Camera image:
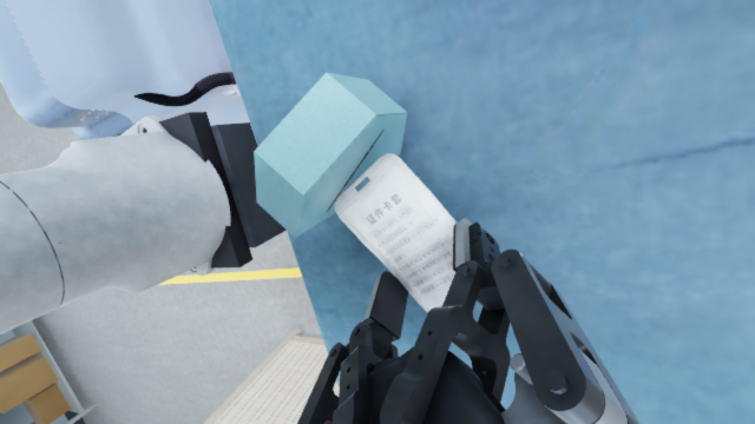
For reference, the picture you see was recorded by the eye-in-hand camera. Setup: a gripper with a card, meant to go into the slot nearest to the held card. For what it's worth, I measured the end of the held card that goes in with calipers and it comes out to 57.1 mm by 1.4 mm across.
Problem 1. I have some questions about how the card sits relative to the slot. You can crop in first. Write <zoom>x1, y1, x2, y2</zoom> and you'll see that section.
<zoom>200, 60, 470, 330</zoom>
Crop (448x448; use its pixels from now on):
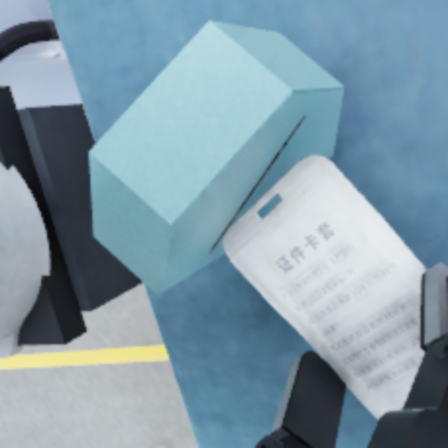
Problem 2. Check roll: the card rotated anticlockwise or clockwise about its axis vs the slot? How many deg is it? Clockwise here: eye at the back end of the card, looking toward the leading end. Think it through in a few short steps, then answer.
Across its leading end, its midline runs from (221, 236) to (306, 153)
Matched to the slot, that would run from (219, 237) to (307, 152)
So it's rolled about 4° anticlockwise
Final answer: 4 degrees anticlockwise
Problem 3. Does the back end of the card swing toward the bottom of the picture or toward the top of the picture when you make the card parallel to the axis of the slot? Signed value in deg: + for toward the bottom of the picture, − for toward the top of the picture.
-6
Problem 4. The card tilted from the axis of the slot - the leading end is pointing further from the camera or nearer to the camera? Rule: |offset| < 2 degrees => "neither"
Nearer
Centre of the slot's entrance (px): (252, 190)
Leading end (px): (260, 197)
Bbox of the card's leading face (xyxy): [220, 153, 306, 236]
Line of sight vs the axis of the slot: 77 degrees
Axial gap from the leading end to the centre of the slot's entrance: 3.8 mm
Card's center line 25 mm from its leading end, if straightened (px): (314, 244)
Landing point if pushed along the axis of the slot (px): (252, 190)
